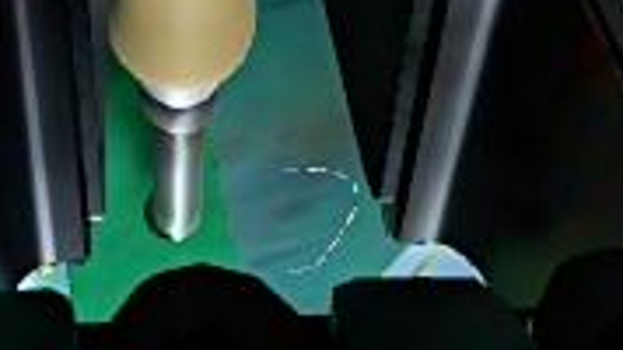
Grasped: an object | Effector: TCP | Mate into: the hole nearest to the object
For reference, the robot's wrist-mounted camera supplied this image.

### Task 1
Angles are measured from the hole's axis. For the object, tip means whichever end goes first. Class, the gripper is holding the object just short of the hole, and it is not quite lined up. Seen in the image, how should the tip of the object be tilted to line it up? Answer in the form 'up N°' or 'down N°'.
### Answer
up 4°
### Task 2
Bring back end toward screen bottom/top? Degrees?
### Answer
Toward screen bottom, 4°
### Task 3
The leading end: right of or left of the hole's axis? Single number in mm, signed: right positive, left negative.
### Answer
1.6
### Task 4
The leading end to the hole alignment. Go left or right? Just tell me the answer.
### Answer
left
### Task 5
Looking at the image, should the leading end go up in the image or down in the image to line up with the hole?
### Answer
up
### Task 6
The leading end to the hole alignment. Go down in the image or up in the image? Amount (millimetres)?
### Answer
up, 4.6 mm
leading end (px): [177, 237]
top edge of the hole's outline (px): [166, 185]
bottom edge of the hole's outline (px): [168, 239]
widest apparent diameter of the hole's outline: 53 px
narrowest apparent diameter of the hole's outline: 48 px
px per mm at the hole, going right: 5.4
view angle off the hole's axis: 15°
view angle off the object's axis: 19°
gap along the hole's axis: 1.9 mm
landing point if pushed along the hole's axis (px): [177, 240]
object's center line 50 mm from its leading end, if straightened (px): [177, 140]
